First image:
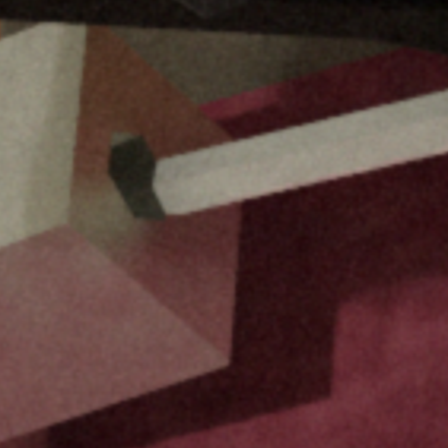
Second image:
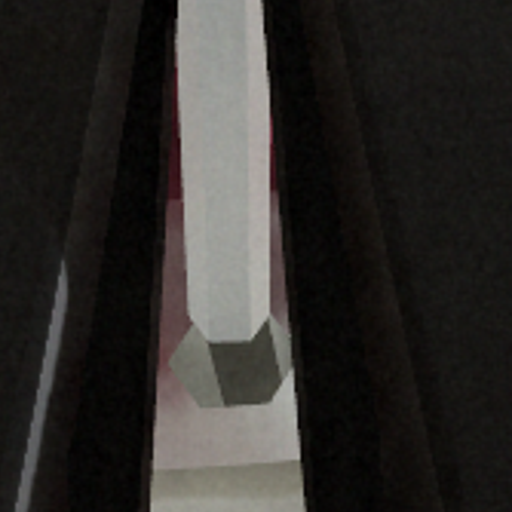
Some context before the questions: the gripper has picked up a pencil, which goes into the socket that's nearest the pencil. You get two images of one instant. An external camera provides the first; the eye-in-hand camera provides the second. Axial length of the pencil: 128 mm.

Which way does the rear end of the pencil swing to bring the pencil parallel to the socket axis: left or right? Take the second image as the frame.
Left

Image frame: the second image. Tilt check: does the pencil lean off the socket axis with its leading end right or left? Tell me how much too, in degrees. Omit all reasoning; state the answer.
Left, 7°

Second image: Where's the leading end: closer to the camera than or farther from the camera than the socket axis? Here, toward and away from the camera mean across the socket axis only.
Farther

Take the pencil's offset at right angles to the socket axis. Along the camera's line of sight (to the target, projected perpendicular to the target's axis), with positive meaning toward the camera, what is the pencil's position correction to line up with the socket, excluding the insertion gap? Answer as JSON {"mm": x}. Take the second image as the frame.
{"mm": 3.1}

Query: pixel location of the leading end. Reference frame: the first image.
[170, 187]

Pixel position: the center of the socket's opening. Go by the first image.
[138, 176]

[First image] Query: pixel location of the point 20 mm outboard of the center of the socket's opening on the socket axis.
[305, 115]

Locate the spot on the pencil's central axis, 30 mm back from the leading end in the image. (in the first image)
[423, 126]

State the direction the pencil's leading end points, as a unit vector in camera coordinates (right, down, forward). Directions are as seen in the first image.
[-0.79, 0.20, 0.57]

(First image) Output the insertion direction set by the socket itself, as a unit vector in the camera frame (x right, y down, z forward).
[-0.80, 0.30, 0.51]

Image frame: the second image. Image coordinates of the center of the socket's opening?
[234, 357]

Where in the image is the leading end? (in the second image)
[229, 315]

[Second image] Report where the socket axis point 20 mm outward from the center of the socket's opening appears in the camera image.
[197, 207]

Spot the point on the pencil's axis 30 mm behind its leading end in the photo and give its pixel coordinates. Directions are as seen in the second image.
[223, 64]

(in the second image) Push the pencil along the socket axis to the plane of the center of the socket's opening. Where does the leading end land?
[232, 326]

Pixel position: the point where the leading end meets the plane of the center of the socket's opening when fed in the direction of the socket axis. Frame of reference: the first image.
[156, 192]
